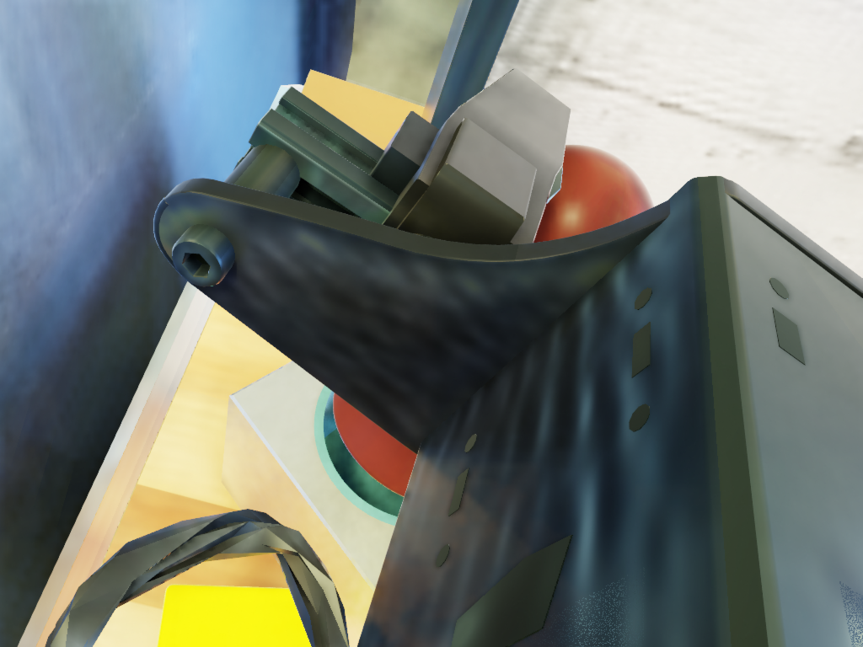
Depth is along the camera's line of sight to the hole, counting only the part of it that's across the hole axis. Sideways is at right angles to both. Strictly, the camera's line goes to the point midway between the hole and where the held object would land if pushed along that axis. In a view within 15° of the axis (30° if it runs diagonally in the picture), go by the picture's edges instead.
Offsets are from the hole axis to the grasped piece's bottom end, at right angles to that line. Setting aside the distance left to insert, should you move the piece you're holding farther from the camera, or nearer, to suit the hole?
Farther

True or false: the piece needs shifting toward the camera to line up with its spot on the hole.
False

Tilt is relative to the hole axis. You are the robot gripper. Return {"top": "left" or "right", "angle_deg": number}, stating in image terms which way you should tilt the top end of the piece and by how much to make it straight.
{"top": "left", "angle_deg": 7}

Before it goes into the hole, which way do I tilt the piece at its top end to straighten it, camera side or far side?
Camera side

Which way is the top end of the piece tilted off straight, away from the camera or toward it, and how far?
Away from the camera, 20 degrees
